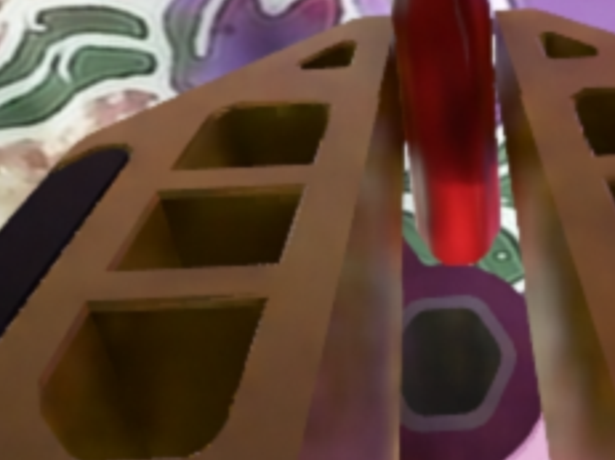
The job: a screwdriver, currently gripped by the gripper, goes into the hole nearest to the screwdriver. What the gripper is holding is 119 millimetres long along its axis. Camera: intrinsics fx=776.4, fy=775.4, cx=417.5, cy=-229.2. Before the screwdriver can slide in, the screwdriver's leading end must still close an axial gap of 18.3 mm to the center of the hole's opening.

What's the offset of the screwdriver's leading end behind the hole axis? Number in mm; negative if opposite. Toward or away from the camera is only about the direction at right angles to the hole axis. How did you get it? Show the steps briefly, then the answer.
Leading end at (460, 240), hole at (445, 358)
Gap along the axis ≈ 18.3 mm
Pushed straight in, it lands at (470, 344)
Its miss has a component of 10.6 px away from the viewer
Scale that way ≈ 7.67 px/mm
Offset = 10.6 / 7.67 = 1.4 mm
Answer: 1.4

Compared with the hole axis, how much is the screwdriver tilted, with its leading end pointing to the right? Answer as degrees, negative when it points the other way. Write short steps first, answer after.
Leading end at (460, 240)
30 mm back along its center line: (443, 51)
If it were straight, that would be at (439, 41)
The difference has a component of 2.9 px to the right
At about 8.8 px/mm, that's 2.9 / 8.8 = 0.3 mm
Its rear end leans asin(0.3 / 30) = 1° that way, so its leading end points to the left
Answer: -1

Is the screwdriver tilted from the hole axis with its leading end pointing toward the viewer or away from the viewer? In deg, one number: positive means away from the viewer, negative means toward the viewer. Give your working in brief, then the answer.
If it were straight, the screwdriver would be seen about 41° from end-on
It's seen about 37° from end-on
Its rear end leans 41 - 37 = 4° toward the viewer, so its leading end points away from the viewer
Answer: 4

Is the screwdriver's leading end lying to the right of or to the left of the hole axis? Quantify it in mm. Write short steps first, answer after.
Leading end at (460, 240), hole at (445, 358)
Gap along the axis ≈ 18.3 mm
Pushed straight in, it lands at (470, 344)
Its miss has a component of 27.0 px to the right
Scale that way ≈ 7.53 px/mm
Offset = 27.0 / 7.53 = 3.6 mm
Answer: 3.6 mm right

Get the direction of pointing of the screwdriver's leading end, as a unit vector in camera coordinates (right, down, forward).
[0.08, 0.93, 0.36]

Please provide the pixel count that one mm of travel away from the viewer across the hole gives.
7.8

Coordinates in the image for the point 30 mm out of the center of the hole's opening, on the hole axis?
(424, 180)

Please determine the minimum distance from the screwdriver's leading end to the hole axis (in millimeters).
3.8
